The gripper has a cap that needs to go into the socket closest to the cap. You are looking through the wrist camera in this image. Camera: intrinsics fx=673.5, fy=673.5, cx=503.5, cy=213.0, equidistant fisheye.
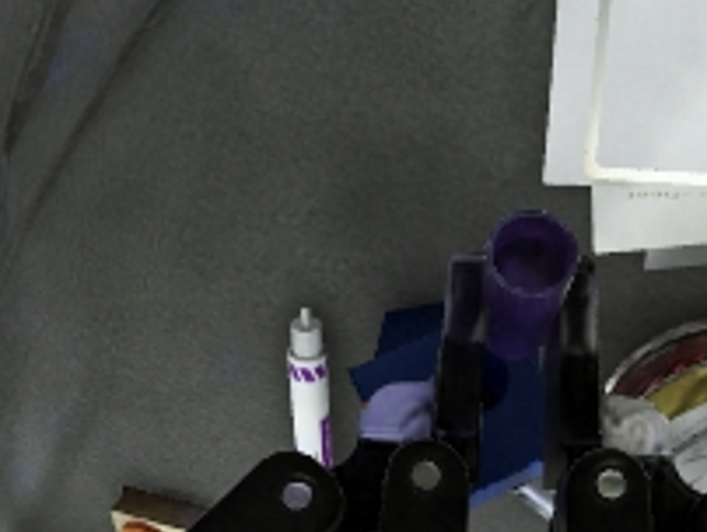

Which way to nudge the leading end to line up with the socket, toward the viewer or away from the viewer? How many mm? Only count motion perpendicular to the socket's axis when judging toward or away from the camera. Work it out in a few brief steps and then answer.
Leading end at [514, 326], socket at [475, 378]
Gap along the axis ≈ 27.7 mm
Pushed straight in, it lands at [501, 367]
Its miss has a component of 17.3 px away from the viewer
Scale that way ≈ 3.79 px/mm
Offset = 17.3 / 3.79 = 4.6 mm
So: toward, 4.6 mm
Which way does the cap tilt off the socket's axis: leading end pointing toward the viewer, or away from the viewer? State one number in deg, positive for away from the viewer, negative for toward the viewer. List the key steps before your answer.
Leading end at [514, 326]
30 mm back along its center line: [524, 283]
If it were straight, that would be at [534, 261]
The difference has a component of 22.6 px toward the viewer
At about 5.17 px/mm, that's 22.6 / 5.17 = 4.4 mm
Its rear end leans asin(4.4 / 30) = 8° that way, so its leading end points away from the viewer
So: 8
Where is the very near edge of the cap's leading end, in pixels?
[505, 359]
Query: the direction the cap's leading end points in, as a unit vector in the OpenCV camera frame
[-0.05, 0.40, 0.91]
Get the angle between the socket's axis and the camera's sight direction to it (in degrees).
18°
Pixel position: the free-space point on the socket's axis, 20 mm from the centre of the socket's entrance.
[481, 351]
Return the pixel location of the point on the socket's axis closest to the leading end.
[483, 339]
